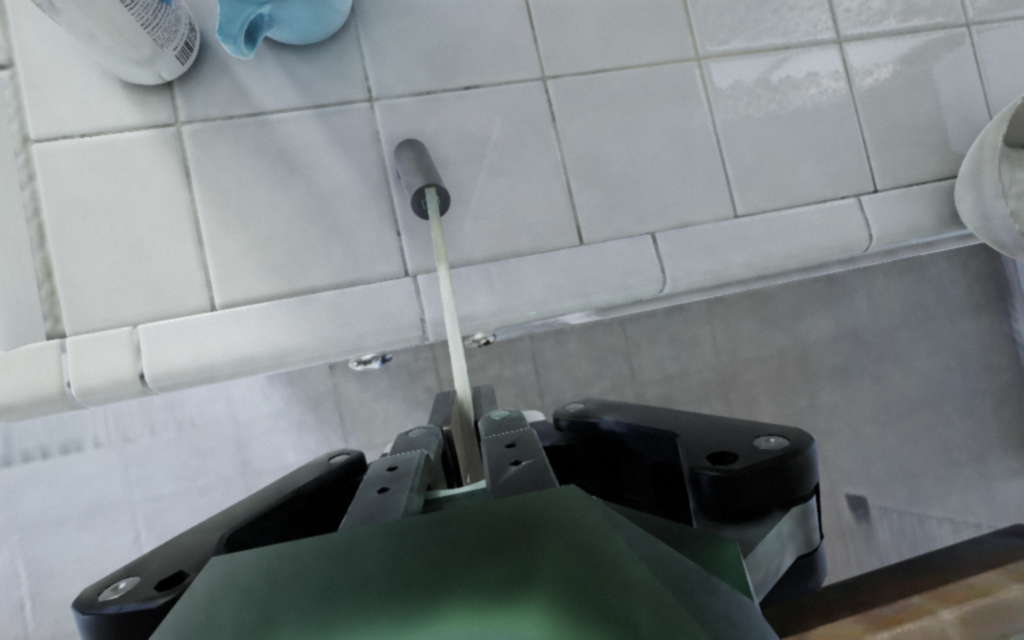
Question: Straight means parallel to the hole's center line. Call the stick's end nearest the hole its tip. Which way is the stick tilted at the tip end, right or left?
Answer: Right

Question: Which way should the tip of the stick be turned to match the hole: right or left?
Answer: Left

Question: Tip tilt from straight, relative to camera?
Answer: 6° toward the camera.

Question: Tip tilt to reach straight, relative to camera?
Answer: 6° away from the camera.

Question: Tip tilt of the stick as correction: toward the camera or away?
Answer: As correction, the tip should be tilted 6° away from the camera.

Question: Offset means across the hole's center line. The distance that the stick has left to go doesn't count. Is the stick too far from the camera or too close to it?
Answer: Too close to the camera, by 9 mm.

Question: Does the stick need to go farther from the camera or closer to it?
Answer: Farther from the camera, by 9 mm.
